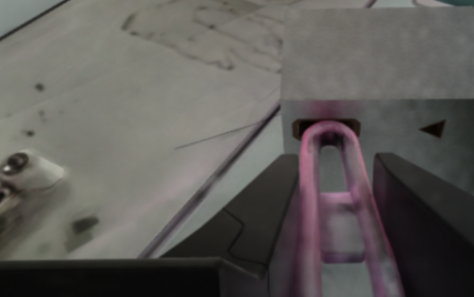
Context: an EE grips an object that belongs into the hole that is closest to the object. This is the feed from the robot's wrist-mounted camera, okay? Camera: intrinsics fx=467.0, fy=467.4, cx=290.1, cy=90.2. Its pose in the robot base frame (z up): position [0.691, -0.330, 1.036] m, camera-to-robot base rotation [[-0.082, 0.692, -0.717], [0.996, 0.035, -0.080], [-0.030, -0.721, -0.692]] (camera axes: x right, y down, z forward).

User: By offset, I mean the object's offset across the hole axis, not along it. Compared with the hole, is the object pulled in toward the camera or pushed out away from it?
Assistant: Pulled in
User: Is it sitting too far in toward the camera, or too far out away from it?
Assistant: Too far in toward the camera
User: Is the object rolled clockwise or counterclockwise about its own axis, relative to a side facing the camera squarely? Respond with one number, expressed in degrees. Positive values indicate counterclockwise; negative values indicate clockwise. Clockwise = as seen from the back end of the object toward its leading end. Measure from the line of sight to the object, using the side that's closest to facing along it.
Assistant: -6
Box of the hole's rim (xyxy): [297, 120, 354, 139]
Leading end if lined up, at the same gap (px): [326, 133]
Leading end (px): [327, 129]
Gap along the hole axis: 1 mm
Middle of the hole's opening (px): [326, 130]
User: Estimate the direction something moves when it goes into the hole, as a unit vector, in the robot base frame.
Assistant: [-1.00, -0.06, 0.00]
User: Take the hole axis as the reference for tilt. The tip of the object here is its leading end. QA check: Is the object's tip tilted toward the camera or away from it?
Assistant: The tip is tilted 20° away from the camera.
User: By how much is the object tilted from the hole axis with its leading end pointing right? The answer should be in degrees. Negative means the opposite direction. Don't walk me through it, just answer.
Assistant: -2
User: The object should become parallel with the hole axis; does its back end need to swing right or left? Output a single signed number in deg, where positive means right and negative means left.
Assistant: -2
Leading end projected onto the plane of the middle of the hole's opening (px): [327, 126]
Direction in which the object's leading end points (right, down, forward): [0.01, -0.41, 0.91]
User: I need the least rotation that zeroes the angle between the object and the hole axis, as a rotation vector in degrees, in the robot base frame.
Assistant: [-1, 20, -1]
